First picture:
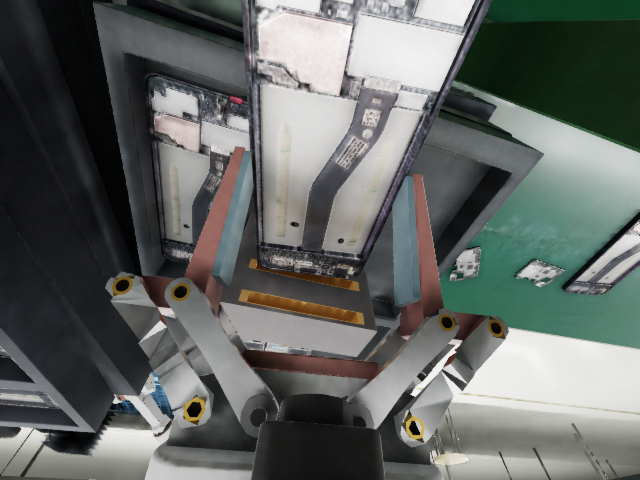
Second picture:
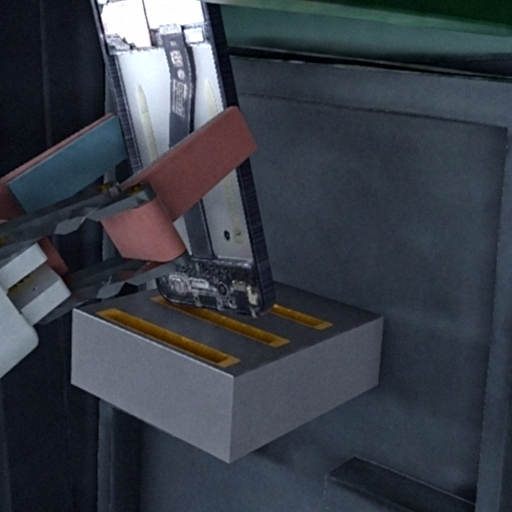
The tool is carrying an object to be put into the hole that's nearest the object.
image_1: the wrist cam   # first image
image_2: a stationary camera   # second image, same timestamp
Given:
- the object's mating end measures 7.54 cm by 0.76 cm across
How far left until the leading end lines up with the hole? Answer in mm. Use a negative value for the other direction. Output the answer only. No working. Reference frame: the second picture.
0.0
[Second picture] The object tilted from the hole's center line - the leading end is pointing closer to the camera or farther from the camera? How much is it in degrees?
0°
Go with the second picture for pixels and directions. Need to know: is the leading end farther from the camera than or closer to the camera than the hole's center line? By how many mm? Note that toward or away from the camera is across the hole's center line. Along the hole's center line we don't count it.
0.0 mm
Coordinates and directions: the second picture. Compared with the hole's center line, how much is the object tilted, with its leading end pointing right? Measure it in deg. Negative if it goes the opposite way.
13
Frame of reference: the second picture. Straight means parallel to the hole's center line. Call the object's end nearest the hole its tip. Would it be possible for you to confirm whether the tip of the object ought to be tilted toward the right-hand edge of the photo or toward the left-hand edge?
It ought to be tilted toward the left-hand edge.
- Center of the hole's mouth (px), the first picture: (306, 275)
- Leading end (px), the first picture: (308, 270)
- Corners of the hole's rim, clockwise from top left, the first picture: (257, 260), (352, 281), (353, 290), (255, 268)
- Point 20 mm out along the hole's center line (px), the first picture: (314, 257)
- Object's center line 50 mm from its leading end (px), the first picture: (318, 224)
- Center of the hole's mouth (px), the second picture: (216, 319)
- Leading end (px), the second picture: (217, 307)
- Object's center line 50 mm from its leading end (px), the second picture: (195, 206)
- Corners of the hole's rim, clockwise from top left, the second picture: (156, 301), (170, 297), (282, 338), (268, 344)
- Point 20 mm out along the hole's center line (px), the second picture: (218, 278)
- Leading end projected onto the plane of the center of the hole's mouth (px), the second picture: (216, 319)
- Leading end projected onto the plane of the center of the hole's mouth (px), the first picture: (306, 275)
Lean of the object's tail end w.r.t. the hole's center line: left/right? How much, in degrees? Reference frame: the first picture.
Left, 6°
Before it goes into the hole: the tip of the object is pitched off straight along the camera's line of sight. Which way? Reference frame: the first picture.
Away from the lens
